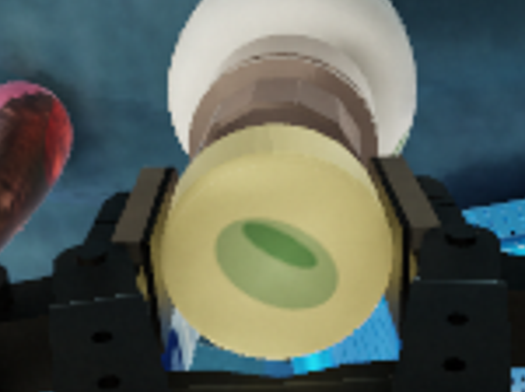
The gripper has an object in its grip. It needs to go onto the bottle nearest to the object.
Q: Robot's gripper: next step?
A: Swing the object's rear end 5 degrees left and 7 degrees farther from the camera, pivoting on its leading end. Move the object 4.1 mm closer to the camera. Then slide it straight on.

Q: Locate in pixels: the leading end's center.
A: (275, 222)

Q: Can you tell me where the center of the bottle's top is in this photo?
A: (278, 180)

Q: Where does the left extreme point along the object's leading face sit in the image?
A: (171, 208)

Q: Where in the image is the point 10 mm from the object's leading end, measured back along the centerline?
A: (276, 245)

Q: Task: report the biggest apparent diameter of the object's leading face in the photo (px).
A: 208

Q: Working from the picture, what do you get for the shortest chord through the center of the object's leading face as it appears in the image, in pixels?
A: 189

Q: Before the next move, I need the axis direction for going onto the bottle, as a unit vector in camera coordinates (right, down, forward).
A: [0.08, -0.37, 0.93]

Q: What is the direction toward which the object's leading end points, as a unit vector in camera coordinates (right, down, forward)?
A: [-0.02, -0.27, 0.96]

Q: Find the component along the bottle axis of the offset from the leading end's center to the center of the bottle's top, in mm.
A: 9.7

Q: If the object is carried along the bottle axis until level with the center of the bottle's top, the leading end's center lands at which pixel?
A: (278, 198)

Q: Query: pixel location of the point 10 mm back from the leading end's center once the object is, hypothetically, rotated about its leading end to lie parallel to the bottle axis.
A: (270, 250)

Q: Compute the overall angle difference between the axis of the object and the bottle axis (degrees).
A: 8
